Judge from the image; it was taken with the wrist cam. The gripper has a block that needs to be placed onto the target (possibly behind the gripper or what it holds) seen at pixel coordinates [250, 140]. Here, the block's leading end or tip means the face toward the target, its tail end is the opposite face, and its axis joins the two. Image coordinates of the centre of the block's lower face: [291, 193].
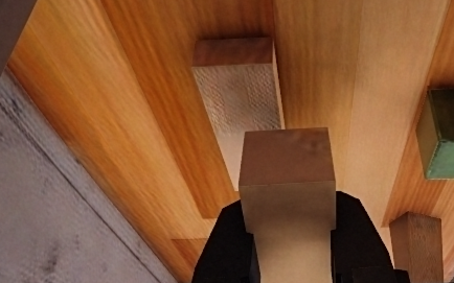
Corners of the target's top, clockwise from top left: [190, 67], [273, 63], [291, 190], [234, 192]
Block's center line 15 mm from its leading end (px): [292, 220]
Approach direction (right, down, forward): [-0.03, -0.84, 0.55]
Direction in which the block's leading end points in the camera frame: [-0.05, -0.62, 0.78]
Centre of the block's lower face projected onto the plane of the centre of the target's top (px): [291, 131]
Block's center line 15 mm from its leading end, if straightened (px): [292, 228]
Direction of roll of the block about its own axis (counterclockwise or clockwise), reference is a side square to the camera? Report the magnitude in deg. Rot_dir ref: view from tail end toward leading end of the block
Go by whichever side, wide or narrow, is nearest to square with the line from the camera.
3 degrees counterclockwise
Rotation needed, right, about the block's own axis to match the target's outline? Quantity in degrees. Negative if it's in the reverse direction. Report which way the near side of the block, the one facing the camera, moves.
0
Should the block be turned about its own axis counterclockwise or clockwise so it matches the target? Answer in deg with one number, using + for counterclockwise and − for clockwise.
0
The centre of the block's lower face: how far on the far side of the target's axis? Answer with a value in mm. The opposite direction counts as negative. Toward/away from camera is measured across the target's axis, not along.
-7.4
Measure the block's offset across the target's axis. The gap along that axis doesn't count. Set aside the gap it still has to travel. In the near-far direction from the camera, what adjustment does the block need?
Move it farther from the camera.
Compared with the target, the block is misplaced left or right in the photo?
Right
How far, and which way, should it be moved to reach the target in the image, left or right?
17.7 mm left
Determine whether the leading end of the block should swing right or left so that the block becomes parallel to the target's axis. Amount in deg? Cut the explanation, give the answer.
0 degrees
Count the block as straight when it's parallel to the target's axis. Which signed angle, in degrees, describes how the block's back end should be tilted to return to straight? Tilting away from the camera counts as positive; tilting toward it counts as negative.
+19°
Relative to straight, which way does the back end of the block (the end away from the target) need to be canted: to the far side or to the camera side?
Far side
